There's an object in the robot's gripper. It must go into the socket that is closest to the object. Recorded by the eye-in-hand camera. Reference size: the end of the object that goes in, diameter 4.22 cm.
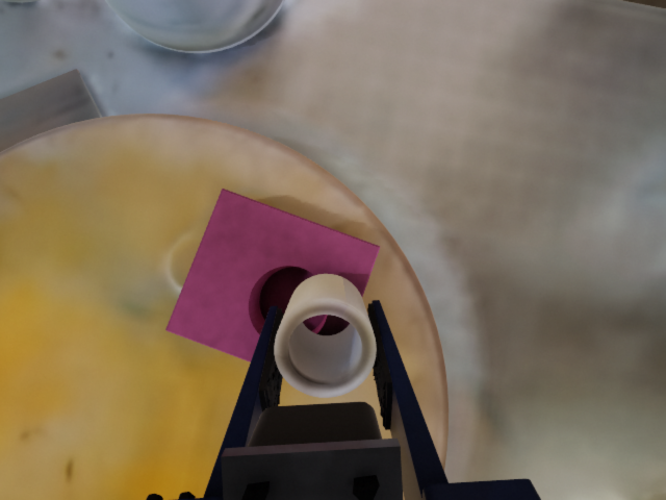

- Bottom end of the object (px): [326, 309]
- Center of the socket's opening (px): [288, 305]
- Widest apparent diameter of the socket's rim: 81 px
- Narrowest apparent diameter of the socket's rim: 79 px
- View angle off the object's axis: 20°
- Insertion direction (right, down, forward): [-0.01, 0.07, 1.00]
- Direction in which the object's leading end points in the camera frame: [-0.01, -0.16, 0.99]
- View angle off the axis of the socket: 10°
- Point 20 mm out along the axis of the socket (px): [283, 310]
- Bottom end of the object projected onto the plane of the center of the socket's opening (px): [326, 308]
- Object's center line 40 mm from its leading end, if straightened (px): [325, 321]

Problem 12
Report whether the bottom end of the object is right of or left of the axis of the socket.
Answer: Right

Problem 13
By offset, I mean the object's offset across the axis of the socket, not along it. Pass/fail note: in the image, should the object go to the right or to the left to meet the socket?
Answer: To the left

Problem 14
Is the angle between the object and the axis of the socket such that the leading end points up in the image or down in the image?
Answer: Up

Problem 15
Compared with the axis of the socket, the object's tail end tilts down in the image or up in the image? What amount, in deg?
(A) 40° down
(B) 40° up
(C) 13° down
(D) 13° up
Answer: C

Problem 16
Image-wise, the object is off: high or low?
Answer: Low

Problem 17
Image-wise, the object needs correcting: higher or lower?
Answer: Higher
